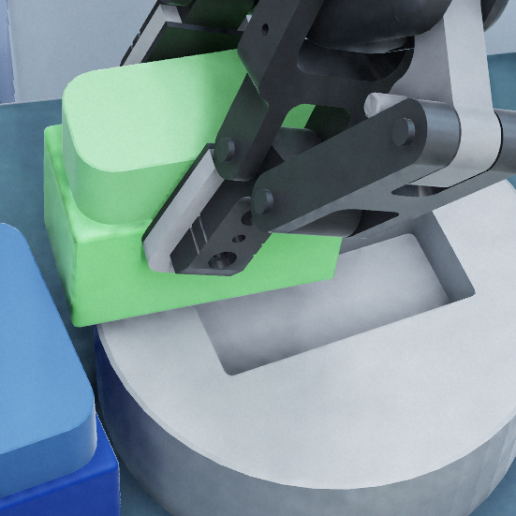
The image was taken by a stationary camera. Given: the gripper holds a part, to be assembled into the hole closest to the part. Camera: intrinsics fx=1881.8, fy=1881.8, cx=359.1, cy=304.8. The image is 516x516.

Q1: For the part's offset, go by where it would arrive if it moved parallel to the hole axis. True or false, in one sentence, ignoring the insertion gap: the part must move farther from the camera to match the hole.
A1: False, it must not move farther from the camera.

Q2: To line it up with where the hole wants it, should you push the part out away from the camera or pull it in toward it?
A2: Pull in

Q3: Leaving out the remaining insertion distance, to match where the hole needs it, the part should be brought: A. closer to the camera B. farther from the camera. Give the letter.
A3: A

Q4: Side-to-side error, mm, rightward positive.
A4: -34 mm

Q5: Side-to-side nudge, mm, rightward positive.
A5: 34 mm

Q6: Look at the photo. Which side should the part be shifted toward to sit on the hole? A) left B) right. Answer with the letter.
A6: B

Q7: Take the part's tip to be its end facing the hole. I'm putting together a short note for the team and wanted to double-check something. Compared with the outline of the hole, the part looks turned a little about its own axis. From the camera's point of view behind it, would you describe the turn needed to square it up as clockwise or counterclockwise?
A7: Counterclockwise

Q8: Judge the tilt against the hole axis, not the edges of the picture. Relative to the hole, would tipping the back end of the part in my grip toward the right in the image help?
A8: No

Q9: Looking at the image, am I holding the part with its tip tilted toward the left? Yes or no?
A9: Yes

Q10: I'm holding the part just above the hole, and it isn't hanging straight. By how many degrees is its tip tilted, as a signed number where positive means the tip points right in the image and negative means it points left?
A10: -3°
